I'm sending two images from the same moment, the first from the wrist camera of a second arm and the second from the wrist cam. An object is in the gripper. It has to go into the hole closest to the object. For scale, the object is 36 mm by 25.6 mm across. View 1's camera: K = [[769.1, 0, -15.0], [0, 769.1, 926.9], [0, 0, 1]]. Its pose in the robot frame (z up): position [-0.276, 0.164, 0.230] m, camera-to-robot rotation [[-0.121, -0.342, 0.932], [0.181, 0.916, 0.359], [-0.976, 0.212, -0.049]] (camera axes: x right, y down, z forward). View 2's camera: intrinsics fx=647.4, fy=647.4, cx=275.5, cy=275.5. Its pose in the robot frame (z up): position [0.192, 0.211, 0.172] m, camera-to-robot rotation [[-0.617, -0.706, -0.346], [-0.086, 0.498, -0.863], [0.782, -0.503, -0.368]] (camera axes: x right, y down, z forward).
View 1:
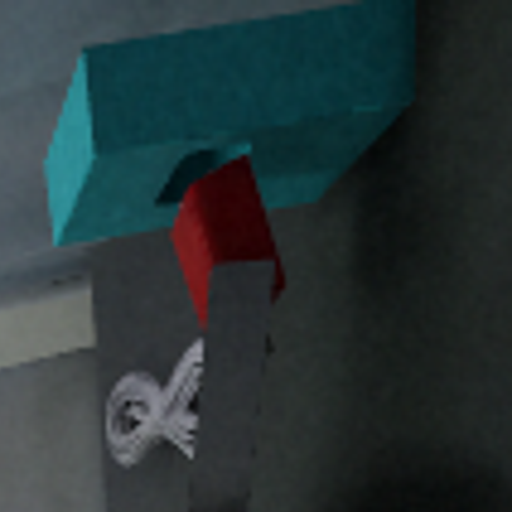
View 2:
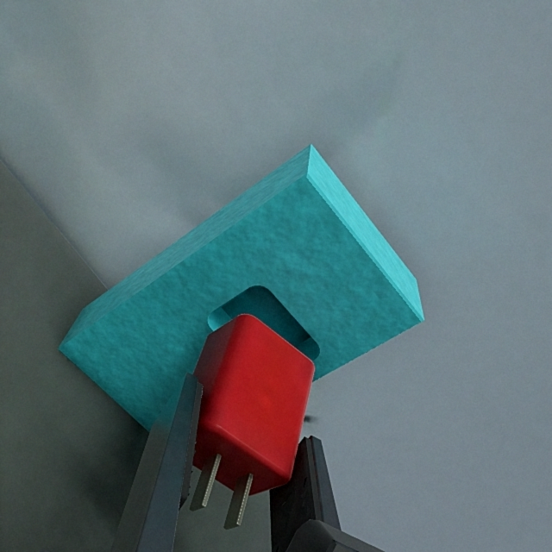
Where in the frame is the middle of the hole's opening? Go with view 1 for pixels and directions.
(200, 176)
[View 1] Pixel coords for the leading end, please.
(206, 194)
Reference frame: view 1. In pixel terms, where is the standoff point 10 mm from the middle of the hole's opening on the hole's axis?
(202, 208)
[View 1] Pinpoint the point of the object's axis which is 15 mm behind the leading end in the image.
(219, 236)
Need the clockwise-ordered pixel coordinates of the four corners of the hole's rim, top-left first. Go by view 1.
(184, 153), (256, 140), (215, 196), (151, 208)
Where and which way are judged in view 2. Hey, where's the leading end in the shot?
(261, 350)
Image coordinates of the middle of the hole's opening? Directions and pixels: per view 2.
(264, 336)
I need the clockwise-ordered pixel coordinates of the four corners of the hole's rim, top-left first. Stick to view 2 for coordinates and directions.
(201, 318), (260, 280), (325, 353), (267, 386)
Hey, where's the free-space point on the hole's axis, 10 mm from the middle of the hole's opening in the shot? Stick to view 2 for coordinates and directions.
(261, 352)
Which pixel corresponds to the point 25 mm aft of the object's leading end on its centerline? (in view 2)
(244, 407)
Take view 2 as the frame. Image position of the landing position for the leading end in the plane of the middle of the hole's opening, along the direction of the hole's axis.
(263, 340)
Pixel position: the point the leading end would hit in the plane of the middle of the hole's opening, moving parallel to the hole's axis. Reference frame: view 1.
(205, 173)
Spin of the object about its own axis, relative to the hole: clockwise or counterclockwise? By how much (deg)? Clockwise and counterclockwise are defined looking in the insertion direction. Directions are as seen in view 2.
7 deg counterclockwise
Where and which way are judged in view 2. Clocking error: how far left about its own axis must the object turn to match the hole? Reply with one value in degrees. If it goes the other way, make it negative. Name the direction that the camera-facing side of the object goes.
-7
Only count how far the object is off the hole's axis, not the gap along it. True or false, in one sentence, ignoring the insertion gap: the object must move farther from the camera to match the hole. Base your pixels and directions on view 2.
False, it must not move farther from the camera.
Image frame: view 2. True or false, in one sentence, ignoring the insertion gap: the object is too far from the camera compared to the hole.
True, it is too far from the camera.
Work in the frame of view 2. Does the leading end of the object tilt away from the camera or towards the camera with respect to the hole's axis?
Towards
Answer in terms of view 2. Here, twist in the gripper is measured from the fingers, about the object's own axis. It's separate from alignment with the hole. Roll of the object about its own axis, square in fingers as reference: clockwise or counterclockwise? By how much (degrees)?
12 deg clockwise
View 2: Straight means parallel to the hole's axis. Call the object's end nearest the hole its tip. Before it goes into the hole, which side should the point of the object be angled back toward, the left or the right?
It should be angled back toward the left.
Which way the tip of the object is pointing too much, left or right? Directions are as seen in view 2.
It points too much to the right.
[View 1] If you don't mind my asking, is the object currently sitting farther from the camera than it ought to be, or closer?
closer
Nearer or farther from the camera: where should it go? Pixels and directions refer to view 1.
farther
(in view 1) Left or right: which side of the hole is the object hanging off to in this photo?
right
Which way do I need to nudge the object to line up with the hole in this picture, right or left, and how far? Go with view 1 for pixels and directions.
Left, 2 mm
